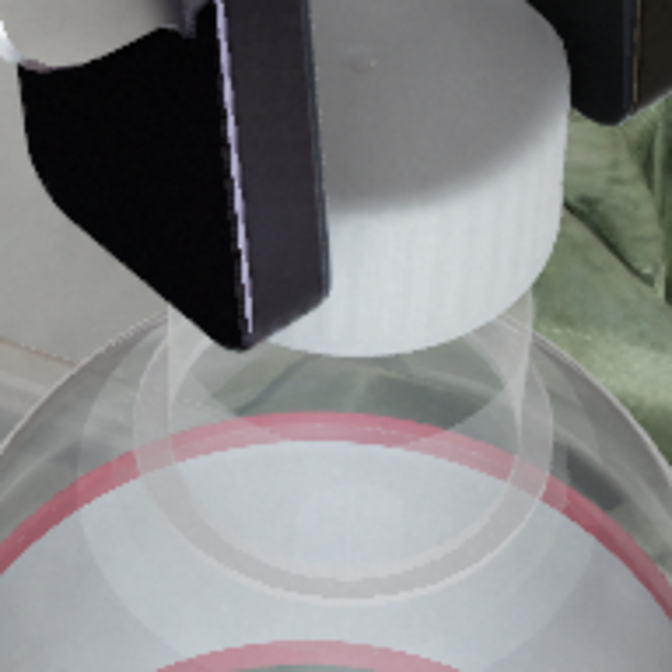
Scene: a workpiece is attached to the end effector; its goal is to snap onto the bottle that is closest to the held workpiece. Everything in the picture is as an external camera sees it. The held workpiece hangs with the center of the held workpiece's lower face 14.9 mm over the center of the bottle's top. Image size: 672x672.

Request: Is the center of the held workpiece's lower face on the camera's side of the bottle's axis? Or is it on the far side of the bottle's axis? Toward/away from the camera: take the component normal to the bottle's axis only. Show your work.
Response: Lower end at x=352, y=194, bottle at x=344, y=418
Gap along the axis ≈ 14.9 mm
Pushed straight on, it lands at x=346, y=337
Its miss has a component of 81.4 px away from the camera
Scale that way ≈ 11.4 px/mm
Offset = 81.4 / 11.4 = 7.1 mm
=> Far side
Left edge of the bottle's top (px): x=132, y=408
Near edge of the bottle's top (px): x=335, y=594
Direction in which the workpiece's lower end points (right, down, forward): [-0.04, 0.66, 0.75]
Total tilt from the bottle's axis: 1°
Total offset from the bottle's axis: 7.1 mm
